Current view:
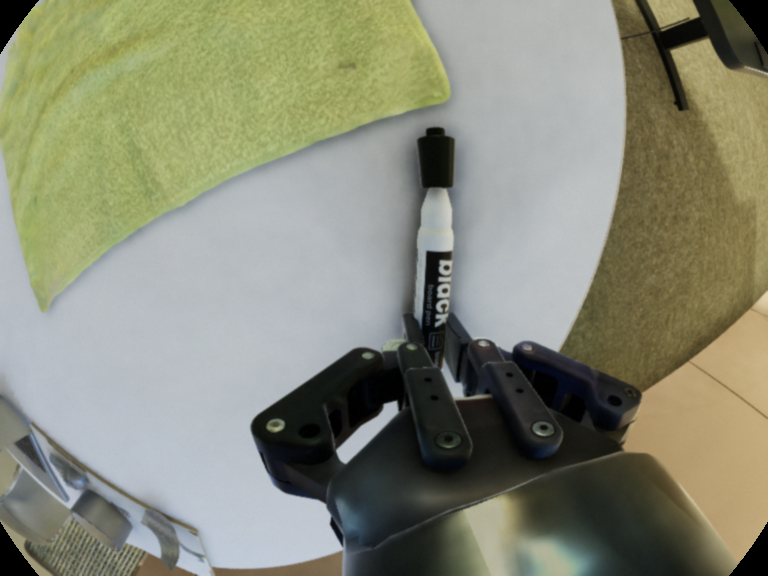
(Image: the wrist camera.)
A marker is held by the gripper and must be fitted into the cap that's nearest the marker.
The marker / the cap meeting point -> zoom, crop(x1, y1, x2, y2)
crop(390, 170, 500, 280)
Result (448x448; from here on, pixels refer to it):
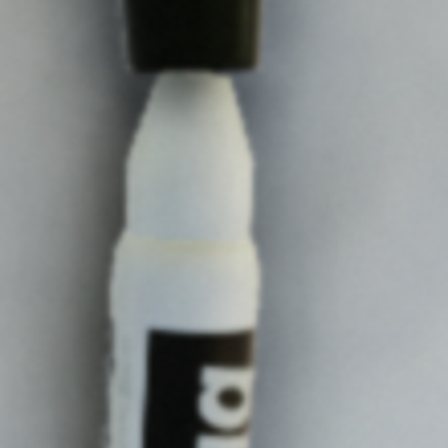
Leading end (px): (194, 74)
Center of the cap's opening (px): (193, 67)
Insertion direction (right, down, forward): [-0.04, -0.96, -0.28]
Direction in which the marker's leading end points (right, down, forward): [0.02, -0.95, -0.30]
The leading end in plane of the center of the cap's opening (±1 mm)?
Yes
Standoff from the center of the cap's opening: 1 mm
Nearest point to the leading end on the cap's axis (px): (193, 74)
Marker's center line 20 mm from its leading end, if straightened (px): (197, 247)
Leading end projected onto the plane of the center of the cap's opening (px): (193, 67)
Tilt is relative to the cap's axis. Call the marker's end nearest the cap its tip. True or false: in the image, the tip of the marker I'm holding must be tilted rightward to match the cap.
False
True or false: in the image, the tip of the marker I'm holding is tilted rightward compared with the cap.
True
